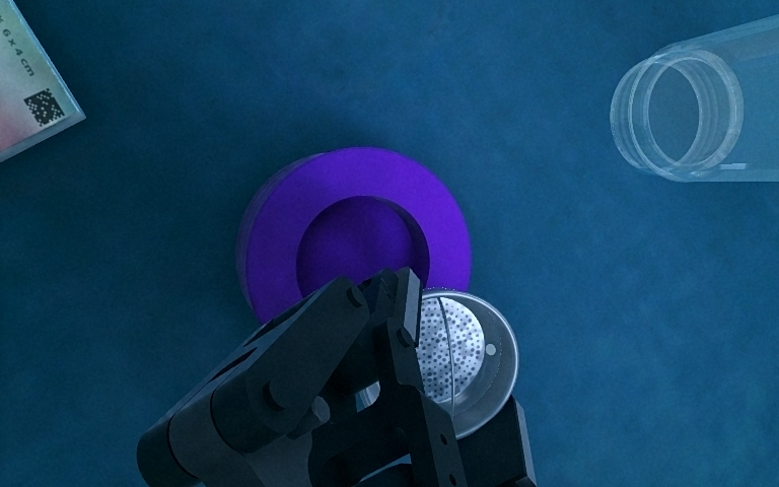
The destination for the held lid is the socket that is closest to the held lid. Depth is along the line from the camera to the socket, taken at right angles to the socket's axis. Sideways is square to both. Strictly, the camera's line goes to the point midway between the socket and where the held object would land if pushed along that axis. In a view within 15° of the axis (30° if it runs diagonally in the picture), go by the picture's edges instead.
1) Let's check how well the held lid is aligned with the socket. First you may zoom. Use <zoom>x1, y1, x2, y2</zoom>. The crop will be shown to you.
<zoom>180, 107, 560, 487</zoom>
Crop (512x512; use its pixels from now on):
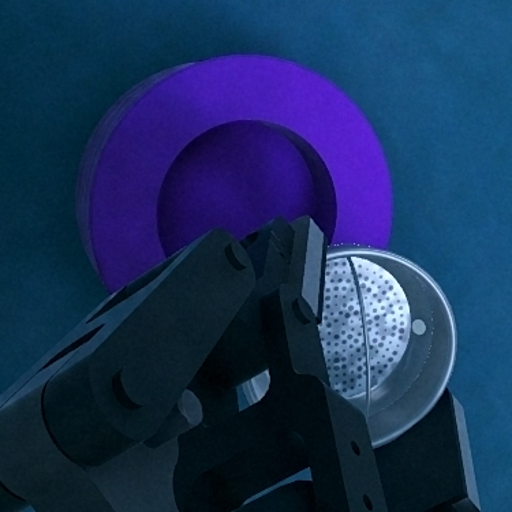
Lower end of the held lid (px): (336, 328)
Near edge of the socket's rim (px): (169, 167)
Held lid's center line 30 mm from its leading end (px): (367, 384)
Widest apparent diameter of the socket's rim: 188 px
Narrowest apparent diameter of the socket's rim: 178 px
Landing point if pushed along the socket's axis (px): (282, 293)
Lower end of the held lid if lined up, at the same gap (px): (298, 234)

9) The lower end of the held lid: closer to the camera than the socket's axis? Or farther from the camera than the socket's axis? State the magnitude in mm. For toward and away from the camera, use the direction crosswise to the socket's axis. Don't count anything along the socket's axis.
Farther, 21 mm

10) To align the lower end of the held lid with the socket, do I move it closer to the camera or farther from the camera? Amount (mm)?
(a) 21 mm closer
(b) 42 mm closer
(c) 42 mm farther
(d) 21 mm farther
a

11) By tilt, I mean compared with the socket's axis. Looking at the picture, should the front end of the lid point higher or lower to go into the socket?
lower

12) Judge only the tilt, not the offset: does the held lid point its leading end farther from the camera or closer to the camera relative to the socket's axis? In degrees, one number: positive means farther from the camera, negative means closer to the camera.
2

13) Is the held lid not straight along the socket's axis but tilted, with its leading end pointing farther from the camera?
Yes
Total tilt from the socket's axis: 12°
